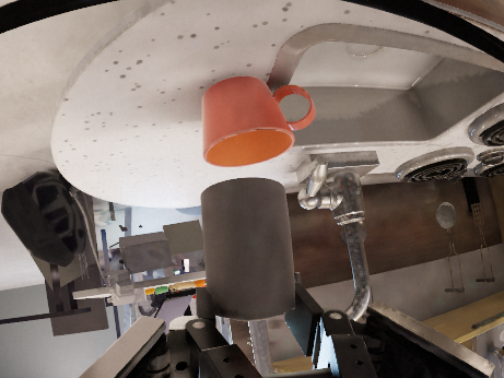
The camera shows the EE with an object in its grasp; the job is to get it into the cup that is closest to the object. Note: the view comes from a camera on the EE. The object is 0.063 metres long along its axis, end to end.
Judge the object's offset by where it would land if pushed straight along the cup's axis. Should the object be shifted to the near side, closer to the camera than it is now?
No
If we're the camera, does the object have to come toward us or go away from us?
away from us
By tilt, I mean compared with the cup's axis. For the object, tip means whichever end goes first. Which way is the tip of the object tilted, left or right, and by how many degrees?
Right, 5 degrees
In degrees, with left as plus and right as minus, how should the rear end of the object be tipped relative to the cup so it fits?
-5°
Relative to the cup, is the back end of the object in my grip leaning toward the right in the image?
No
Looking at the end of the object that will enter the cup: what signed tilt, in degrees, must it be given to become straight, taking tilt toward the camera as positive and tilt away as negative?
5°
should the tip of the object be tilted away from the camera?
no
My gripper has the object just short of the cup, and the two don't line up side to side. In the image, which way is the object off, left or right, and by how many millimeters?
Left, 9.1 mm
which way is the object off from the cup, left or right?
left
